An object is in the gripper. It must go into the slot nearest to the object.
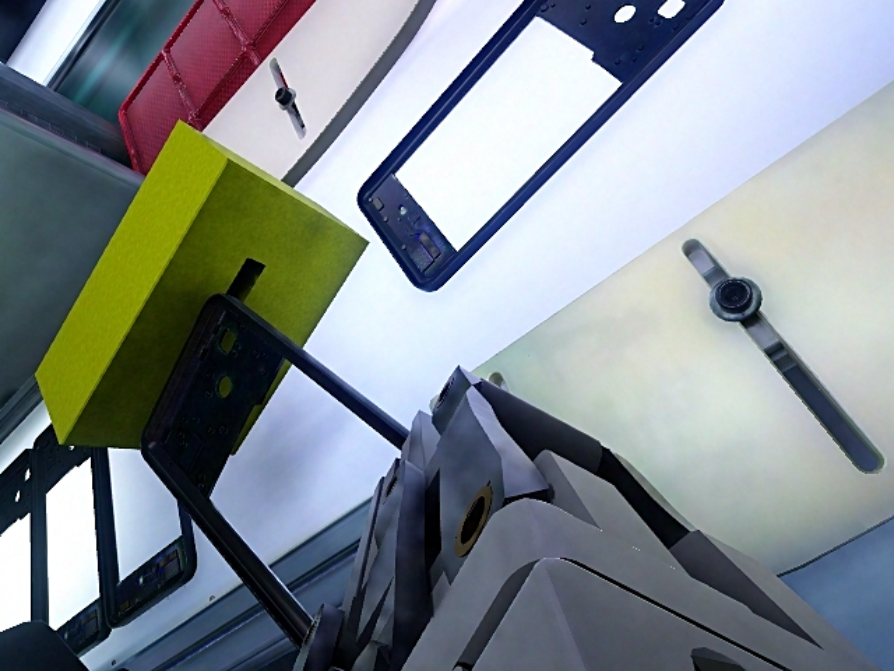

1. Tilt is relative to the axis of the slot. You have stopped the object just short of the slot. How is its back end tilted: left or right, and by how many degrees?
Right, 8°
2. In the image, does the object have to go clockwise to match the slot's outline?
Yes.
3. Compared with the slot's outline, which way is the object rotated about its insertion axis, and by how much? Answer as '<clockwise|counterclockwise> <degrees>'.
counterclockwise 2
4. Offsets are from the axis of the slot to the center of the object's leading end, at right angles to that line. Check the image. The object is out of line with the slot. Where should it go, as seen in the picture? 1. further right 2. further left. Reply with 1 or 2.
1
